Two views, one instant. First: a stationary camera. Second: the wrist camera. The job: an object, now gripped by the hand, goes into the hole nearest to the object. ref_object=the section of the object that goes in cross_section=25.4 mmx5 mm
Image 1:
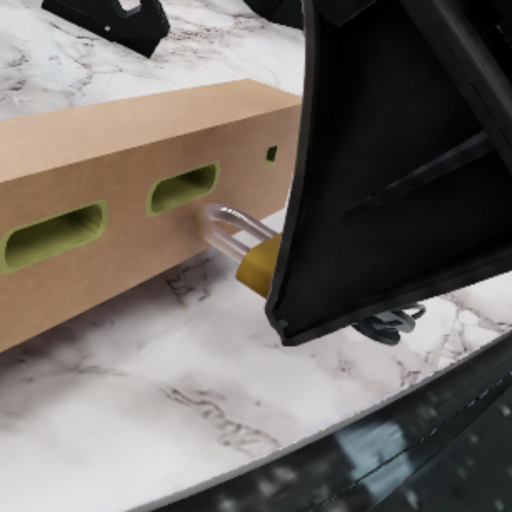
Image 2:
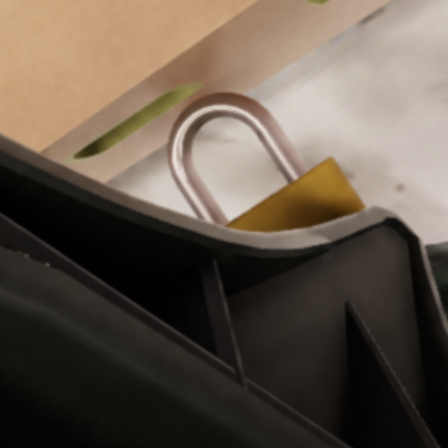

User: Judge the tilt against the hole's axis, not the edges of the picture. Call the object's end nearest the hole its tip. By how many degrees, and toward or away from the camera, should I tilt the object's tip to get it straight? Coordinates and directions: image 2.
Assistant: 6.3 degrees, away from the camera.

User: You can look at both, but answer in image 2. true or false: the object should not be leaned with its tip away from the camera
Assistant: false

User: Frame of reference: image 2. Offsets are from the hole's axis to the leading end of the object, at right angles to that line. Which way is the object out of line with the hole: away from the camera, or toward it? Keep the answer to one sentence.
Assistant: It is out of line away from the camera.

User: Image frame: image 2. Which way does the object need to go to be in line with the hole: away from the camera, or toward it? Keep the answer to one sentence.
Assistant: It needs to go toward the camera.

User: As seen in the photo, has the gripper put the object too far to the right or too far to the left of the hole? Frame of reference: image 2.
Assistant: It has put it too far to the right.

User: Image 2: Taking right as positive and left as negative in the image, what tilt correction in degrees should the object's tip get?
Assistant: 8.2°
